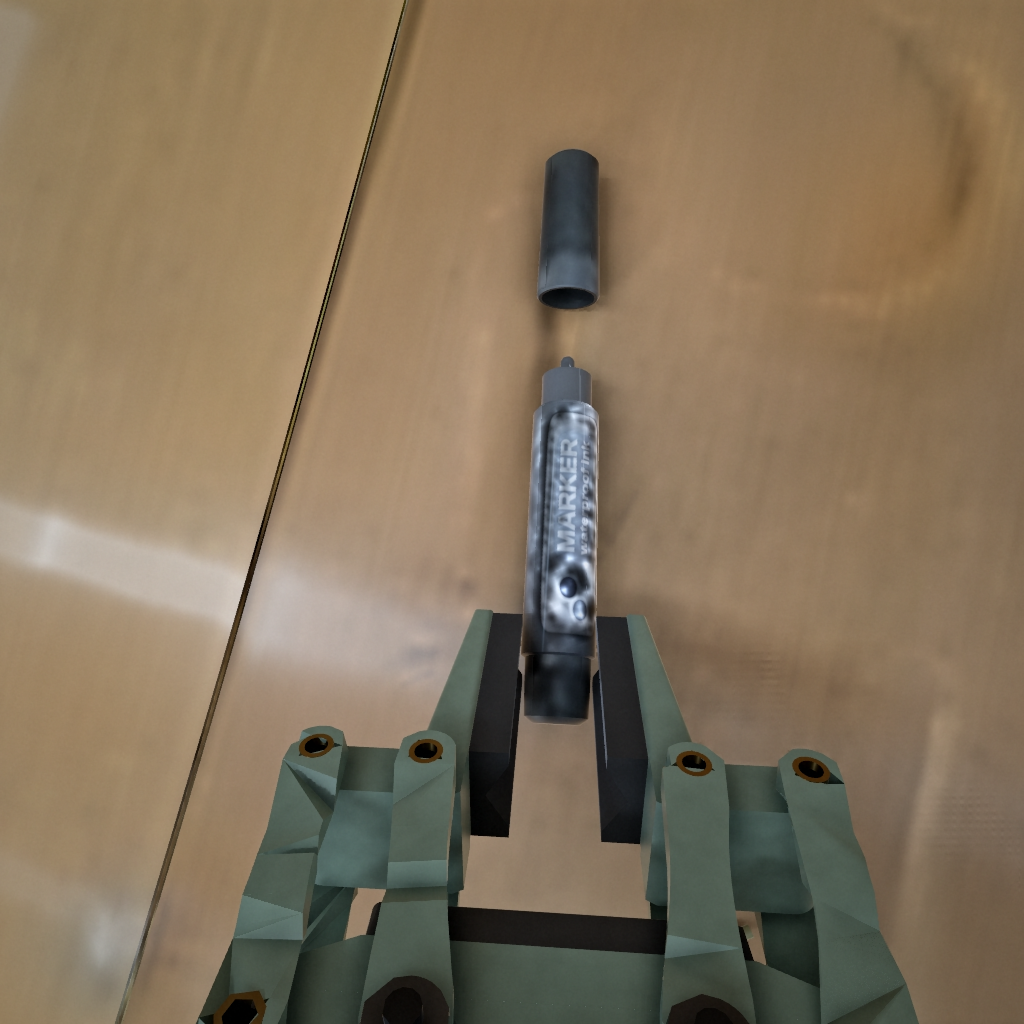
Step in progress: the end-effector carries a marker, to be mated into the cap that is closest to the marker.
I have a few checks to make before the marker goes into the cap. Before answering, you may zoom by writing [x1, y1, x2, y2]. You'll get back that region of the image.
[340, 200, 700, 560]
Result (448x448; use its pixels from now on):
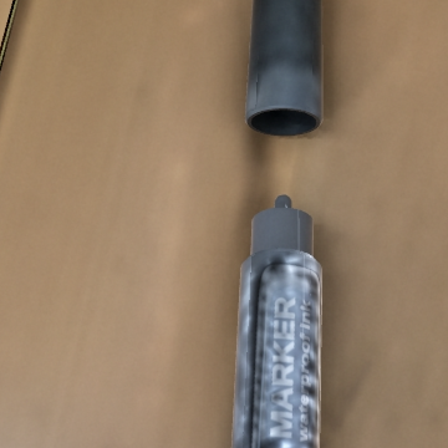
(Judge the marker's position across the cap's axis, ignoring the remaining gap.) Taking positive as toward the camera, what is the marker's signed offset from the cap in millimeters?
+3.0 mm
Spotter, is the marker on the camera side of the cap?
Yes
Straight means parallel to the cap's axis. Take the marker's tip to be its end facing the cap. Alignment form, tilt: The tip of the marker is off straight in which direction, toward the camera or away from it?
The tip is off straight by 13.7° away from the camera.
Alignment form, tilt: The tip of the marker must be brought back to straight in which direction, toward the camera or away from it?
The tip must be brought back 13.7° toward the camera.
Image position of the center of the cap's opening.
(283, 122)
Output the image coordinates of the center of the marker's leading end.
(283, 195)
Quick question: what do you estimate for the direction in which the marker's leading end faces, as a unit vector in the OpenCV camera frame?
[0.05, -0.95, 0.31]
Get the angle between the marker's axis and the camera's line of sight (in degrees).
59.5
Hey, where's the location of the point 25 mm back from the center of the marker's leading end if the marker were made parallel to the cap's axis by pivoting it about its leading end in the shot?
(280, 298)
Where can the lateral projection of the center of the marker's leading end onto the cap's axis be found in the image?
(281, 199)
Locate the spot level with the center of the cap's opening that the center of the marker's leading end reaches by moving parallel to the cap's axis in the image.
(285, 118)
